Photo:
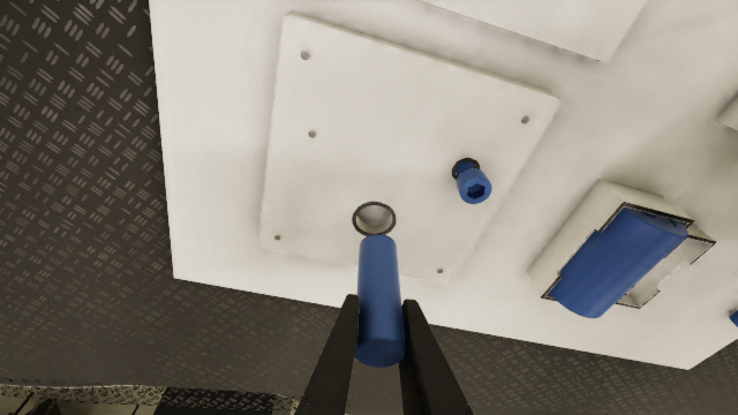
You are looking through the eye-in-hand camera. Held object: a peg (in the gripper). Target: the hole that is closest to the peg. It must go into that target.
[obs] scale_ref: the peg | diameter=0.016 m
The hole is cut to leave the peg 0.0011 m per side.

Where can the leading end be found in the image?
(377, 247)
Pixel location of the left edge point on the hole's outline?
(355, 220)
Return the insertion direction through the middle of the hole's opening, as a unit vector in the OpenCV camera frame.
[0.00, -0.57, 0.82]
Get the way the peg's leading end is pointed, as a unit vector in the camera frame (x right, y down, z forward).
[0.01, -0.57, 0.82]
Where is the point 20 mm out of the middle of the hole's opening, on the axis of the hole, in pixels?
(374, 247)
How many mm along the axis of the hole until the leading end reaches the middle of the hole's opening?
24 mm
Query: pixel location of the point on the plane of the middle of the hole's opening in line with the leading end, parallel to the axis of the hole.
(376, 214)
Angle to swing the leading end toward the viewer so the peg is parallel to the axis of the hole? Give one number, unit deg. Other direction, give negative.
0
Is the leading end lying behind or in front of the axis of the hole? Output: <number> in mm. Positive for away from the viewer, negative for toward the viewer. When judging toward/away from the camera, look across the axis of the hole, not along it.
-4
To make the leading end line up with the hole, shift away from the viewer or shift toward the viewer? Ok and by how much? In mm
4 mm away
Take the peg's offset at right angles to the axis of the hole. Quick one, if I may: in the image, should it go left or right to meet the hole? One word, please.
left
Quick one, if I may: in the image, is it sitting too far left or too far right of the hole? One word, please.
right
